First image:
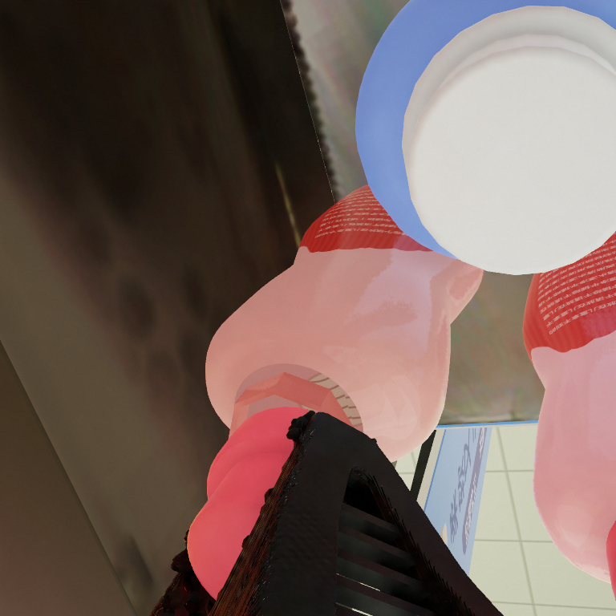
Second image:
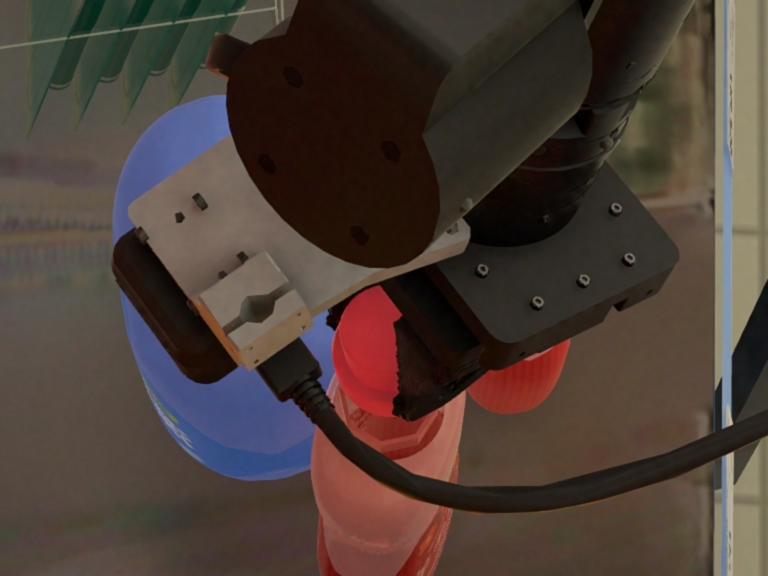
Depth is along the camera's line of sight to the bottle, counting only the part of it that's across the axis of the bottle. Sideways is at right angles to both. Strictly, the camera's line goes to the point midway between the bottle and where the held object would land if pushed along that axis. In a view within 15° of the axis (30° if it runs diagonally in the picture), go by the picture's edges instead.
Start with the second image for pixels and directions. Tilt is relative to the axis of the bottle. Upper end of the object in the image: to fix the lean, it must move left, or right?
right
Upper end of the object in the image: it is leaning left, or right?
left
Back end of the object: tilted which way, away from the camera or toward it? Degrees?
Away from the camera, 2°
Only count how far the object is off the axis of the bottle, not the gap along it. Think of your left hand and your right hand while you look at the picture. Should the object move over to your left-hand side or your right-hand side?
It should move over to the left-hand side.
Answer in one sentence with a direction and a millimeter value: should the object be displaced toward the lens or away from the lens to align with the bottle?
It should be displaced 8 mm toward the lens.
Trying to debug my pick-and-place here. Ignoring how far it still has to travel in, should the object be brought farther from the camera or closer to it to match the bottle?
Closer
